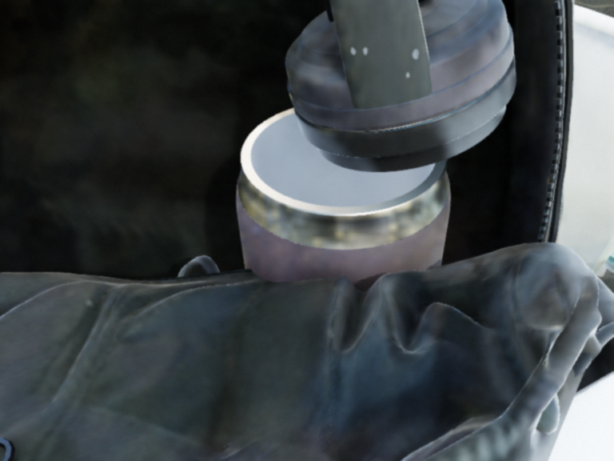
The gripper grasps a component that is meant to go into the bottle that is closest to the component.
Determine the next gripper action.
Tilt the component's upper end 14° right, pivoting on its lower end. Move the component 23 mm left and 4 mm to the near side. Then slide it straight in.
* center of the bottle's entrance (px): (342, 150)
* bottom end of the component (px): (406, 116)
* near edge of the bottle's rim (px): (335, 207)
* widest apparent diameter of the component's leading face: 195 px
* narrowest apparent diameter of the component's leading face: 92 px
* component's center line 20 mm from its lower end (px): (396, 66)
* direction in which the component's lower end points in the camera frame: [0.27, 0.76, 0.59]
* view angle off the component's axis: 62°
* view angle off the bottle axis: 57°
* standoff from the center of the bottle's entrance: 12 mm
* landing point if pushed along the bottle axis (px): (403, 145)
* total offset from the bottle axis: 24 mm
